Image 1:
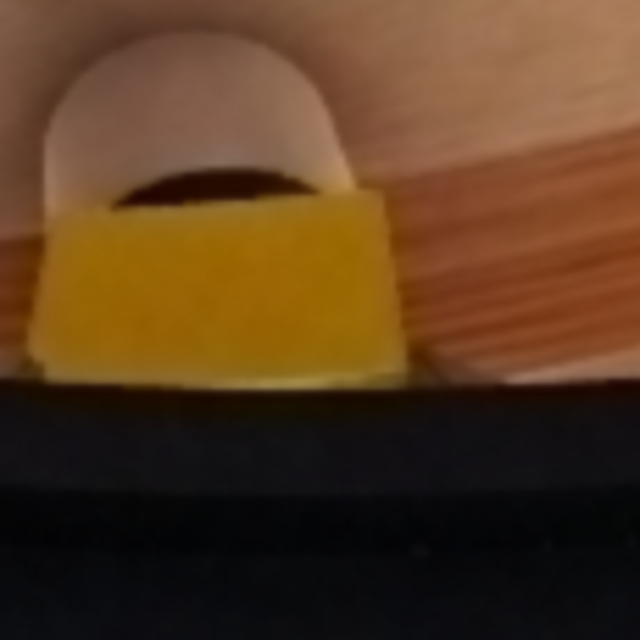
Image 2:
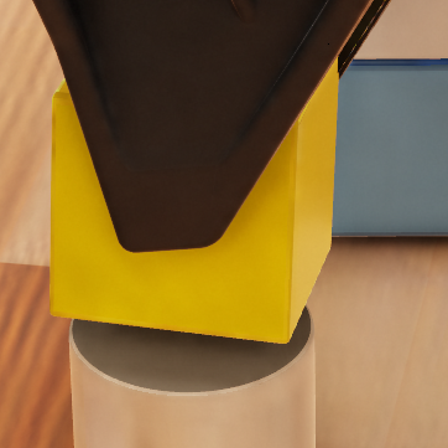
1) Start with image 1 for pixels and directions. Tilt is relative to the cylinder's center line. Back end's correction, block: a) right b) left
a
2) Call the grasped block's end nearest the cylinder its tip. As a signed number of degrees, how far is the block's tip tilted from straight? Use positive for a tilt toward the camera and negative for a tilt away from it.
-2°
